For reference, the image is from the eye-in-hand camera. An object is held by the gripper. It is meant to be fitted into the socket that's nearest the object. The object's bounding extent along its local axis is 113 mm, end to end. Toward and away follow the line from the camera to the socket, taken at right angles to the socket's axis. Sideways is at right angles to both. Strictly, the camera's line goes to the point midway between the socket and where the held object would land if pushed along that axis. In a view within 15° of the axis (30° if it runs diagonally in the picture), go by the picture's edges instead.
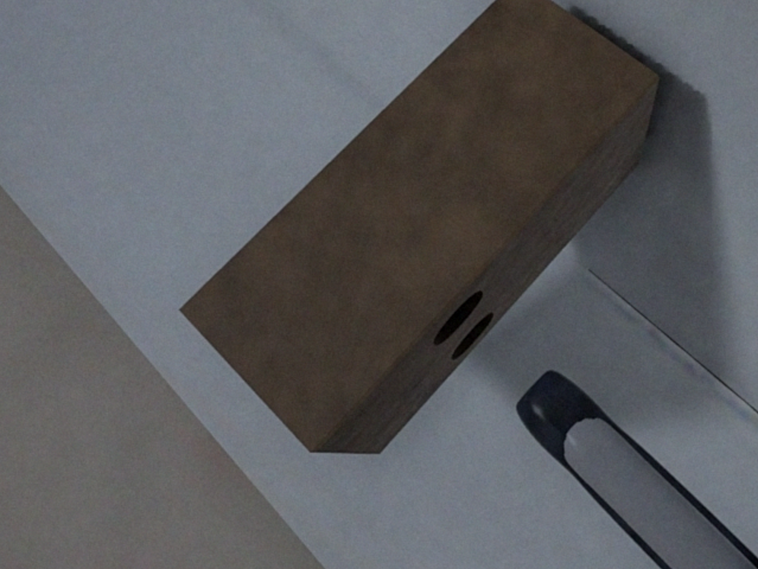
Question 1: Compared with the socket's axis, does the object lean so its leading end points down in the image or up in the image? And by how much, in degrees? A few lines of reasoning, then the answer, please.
Leading end at [532, 387]
30 mm back along its center line: [682, 536]
If it were straight, that would be at [686, 529]
The difference has a component of 8.2 px down in the image
At about 7.03 px/mm, that's 8.2 / 7.03 = 1.2 mm
Its rear end leans asin(1.2 / 30) = 2° that way, so its leading end points up in the image
Answer: 2 deg up
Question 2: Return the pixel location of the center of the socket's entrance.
[458, 318]
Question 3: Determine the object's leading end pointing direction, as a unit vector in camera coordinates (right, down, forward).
[-0.71, -0.62, 0.33]
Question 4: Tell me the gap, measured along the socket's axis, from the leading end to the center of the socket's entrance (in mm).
16.4
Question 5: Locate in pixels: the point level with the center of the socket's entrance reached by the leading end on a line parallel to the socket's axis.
[458, 319]
